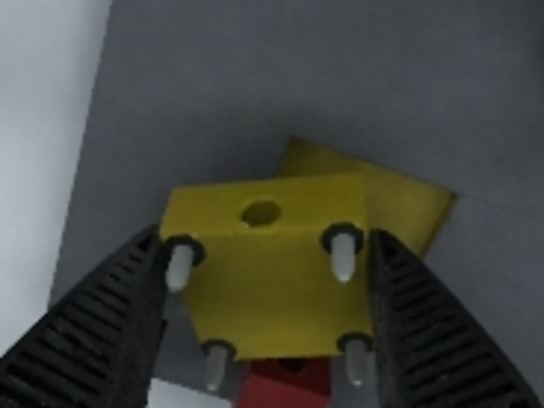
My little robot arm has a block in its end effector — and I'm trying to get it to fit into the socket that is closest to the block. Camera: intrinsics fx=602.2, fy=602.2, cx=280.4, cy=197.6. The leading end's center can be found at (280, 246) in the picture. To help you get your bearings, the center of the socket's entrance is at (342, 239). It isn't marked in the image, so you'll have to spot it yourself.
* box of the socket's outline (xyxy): [233, 133, 462, 329]
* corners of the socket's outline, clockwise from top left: (289, 133), (462, 194), (387, 329), (233, 279)
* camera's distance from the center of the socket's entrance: 16.7 cm
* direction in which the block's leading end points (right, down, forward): [0.07, -0.62, 0.78]
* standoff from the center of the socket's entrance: 6.9 mm
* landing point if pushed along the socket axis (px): (281, 233)
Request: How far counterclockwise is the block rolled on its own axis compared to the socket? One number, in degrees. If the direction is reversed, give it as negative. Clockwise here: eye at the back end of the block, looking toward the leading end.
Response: 27
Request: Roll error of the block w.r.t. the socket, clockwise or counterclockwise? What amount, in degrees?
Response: 27° counterclockwise
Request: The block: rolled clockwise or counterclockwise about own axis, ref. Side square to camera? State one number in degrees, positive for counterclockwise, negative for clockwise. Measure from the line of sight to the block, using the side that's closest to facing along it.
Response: 13
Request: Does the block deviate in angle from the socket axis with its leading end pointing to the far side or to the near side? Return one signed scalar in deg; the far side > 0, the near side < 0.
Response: -12
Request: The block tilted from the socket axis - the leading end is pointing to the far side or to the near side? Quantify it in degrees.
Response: 12° to the near side
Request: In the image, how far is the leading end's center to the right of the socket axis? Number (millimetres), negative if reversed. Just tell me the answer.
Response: -16.7
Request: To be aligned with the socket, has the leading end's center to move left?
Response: no
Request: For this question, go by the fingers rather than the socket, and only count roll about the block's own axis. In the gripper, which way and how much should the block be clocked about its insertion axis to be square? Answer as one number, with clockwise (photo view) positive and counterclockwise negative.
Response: 9°
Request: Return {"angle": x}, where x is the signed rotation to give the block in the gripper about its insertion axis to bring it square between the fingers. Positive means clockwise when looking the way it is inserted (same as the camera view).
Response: {"angle": 9}
